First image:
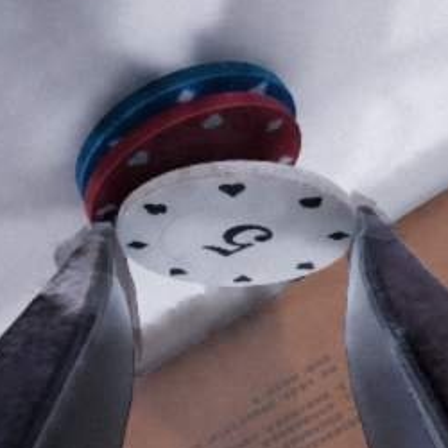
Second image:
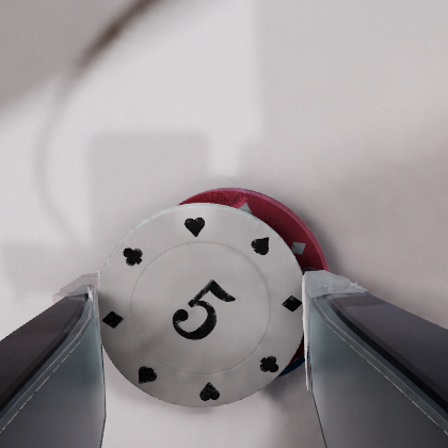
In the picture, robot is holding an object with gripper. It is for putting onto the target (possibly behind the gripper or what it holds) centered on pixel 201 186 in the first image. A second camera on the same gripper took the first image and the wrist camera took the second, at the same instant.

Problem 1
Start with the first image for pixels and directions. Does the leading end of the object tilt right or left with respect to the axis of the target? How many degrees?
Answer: 23° right
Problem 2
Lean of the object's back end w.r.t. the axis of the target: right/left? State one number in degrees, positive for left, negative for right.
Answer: 23
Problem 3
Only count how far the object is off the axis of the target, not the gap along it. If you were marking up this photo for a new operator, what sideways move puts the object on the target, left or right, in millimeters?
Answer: Left, 2 mm
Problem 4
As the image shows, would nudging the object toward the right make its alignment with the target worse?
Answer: Yes
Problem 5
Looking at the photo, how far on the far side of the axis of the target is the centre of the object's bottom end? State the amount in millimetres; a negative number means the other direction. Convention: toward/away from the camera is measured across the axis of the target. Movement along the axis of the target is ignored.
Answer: 0
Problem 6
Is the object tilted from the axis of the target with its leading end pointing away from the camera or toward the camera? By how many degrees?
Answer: 5° away
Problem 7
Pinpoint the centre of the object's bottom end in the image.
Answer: [238, 224]
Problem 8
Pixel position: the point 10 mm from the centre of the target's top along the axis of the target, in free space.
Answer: [225, 233]
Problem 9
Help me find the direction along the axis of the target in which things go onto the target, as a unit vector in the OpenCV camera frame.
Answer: [-0.44, -0.81, 0.38]
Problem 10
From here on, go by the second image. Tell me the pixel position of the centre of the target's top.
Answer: [231, 285]
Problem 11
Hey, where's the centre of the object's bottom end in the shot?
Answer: [201, 304]
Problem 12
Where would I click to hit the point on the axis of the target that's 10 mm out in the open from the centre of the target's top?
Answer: [213, 303]
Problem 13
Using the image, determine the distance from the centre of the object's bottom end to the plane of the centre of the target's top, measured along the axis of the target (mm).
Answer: 10
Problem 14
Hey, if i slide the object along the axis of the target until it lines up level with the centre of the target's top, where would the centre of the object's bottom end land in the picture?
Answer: [219, 286]
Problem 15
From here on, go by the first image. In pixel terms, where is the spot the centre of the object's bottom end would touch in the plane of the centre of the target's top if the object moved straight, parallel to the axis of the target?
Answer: [214, 179]
